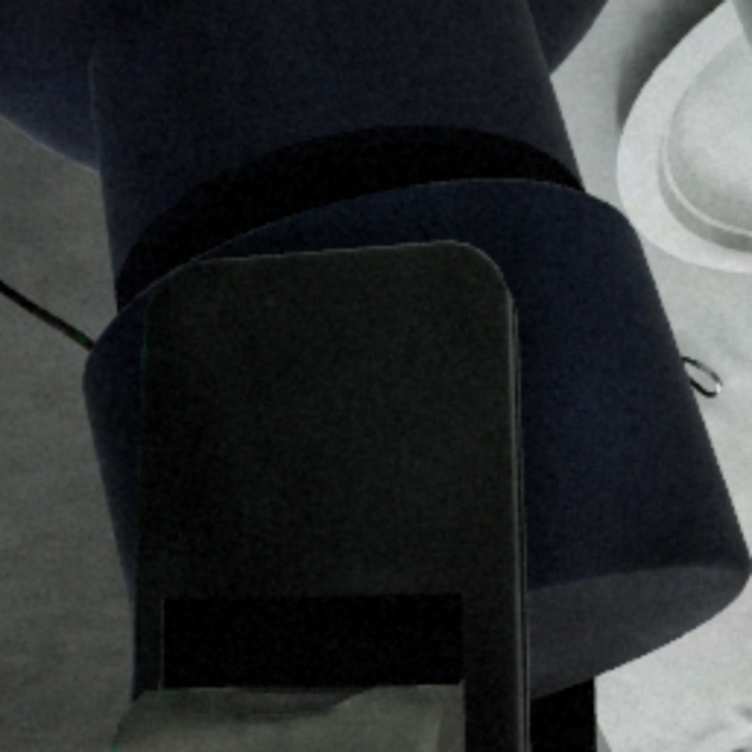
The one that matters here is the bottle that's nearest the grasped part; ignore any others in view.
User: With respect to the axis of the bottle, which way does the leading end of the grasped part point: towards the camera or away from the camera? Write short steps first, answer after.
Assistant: Leading end at (362,319)
10 mm back along its center line: (397,443)
If it were straight, that would be at (388,438)
The difference has a component of 8.2 px away from the camera
At about 6.14 px/mm, that's 8.2 / 6.14 = 1.3 mm
Its rear end leans asin(1.3 / 10) = 7° that way, so its leading end points towards the camera
=> Towards

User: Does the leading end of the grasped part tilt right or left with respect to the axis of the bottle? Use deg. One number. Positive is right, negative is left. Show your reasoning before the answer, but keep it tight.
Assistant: Leading end at (362,319)
10 mm back along its center line: (397,443)
If it were straight, that would be at (388,438)
The difference has a component of 8.0 px right
At about 14.03 px/mm, that's 8.0 / 14.03 = 0.6 mm
Its rear end leans asin(0.6 / 10) = 3° that way, so its leading end points left
=> -3

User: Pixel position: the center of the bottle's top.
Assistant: (357,274)

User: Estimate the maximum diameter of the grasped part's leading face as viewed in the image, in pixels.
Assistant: 574

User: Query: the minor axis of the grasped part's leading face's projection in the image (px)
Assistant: 222

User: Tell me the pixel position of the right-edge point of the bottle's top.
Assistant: (595,222)

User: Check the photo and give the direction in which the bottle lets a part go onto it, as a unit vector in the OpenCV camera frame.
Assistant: [-0.20, -0.82, 0.54]

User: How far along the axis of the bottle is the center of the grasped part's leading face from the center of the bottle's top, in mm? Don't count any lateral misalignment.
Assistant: 4.1 mm

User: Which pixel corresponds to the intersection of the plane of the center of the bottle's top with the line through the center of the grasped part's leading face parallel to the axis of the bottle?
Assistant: (352,272)

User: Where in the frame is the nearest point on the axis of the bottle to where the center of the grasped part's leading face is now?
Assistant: (367,321)
